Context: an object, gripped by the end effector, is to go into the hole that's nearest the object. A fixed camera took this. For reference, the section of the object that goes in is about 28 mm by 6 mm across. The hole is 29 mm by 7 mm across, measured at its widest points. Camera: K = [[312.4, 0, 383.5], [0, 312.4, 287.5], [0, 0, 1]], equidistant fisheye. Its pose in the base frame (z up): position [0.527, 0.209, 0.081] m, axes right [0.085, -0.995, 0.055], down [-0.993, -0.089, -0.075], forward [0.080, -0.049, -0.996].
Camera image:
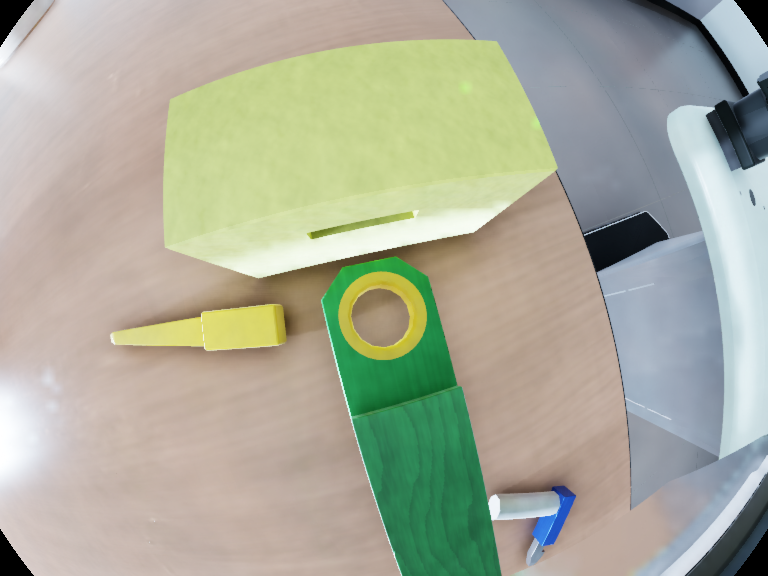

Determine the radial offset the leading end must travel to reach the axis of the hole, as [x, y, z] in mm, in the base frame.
[0.2, -0.8, 2.8]
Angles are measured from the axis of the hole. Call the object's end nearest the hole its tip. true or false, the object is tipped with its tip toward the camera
false
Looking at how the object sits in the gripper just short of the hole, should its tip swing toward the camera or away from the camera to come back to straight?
Its tip should swing 6.6° toward the camera.
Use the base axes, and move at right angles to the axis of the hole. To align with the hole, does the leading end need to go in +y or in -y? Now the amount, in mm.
-y, 0.8 mm
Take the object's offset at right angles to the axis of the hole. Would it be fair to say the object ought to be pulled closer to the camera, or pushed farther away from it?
pulled
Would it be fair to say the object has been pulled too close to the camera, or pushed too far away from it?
pushed
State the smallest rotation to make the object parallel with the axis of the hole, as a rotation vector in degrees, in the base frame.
[2, -6, -2]
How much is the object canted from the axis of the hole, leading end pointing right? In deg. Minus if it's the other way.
-1.8
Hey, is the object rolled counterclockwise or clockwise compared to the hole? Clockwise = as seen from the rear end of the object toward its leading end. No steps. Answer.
clockwise
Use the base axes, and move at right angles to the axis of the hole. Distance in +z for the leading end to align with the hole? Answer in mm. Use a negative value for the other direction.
2.8
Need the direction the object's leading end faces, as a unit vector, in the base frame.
[0.94, 0.32, -0.12]
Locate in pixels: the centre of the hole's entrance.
[363, 224]
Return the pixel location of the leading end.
[368, 264]
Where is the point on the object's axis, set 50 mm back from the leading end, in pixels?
[416, 449]
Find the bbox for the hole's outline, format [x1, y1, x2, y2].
[306, 209, 419, 239]
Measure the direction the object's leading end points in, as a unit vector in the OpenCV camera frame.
[-0.25, -0.95, 0.17]
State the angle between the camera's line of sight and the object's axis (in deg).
75.1 deg
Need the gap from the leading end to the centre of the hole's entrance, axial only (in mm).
10.2 mm
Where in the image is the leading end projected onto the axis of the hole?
[371, 262]
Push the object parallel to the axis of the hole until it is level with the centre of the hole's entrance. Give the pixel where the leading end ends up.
[360, 227]
